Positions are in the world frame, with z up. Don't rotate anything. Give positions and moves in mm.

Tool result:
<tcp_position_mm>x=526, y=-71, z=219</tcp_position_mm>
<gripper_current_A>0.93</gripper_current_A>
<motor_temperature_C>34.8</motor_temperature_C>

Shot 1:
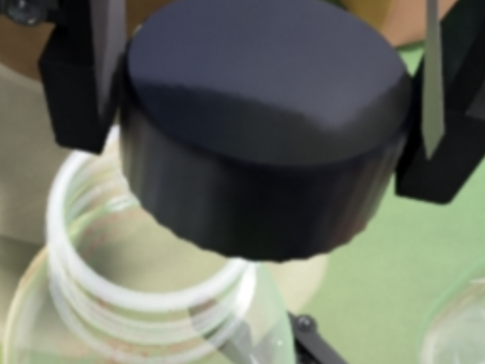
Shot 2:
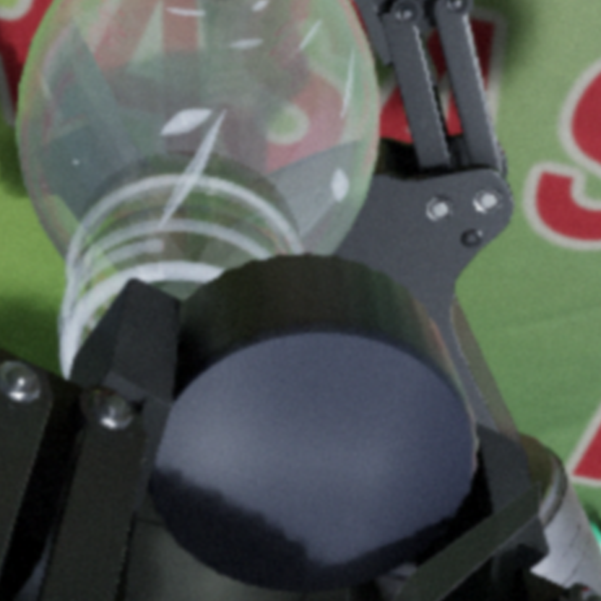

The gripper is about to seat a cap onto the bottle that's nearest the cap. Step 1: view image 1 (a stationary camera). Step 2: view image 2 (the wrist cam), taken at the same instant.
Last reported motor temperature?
34.8 C

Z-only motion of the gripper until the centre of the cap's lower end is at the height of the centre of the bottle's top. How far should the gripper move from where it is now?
x=0, y=0, z=-5
